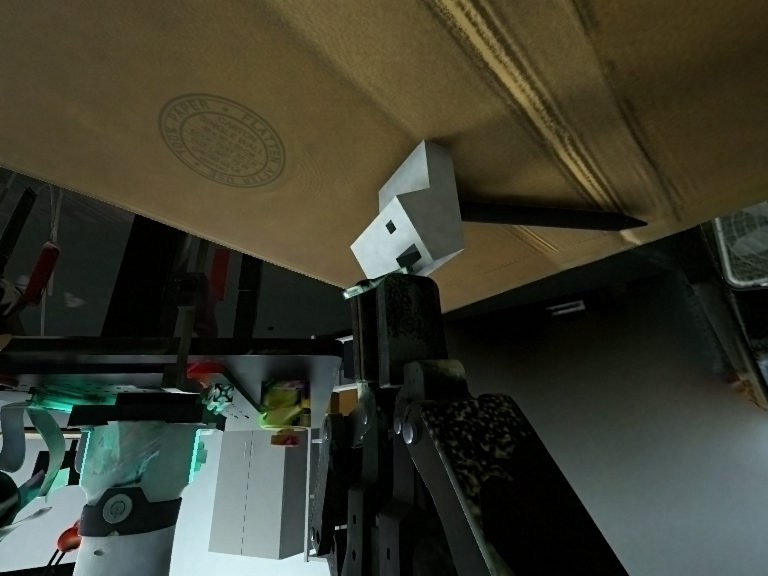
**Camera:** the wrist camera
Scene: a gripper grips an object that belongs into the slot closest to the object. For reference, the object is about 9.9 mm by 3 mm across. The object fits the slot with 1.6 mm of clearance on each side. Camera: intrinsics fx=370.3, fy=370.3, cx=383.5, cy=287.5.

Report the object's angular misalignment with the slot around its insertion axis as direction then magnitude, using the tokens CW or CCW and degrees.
CW 11
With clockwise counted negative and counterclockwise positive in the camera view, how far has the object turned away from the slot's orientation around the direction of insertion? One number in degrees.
-11°
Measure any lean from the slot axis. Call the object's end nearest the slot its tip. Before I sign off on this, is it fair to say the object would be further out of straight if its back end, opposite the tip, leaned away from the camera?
Yes
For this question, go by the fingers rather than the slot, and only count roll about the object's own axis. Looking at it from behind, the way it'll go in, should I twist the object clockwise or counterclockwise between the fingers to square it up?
counterclockwise
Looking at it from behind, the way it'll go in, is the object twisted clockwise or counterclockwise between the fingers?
clockwise
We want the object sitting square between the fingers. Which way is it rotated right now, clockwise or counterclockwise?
Right now it's rotated clockwise, by 11°.
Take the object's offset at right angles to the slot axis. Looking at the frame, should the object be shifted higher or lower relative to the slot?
Higher
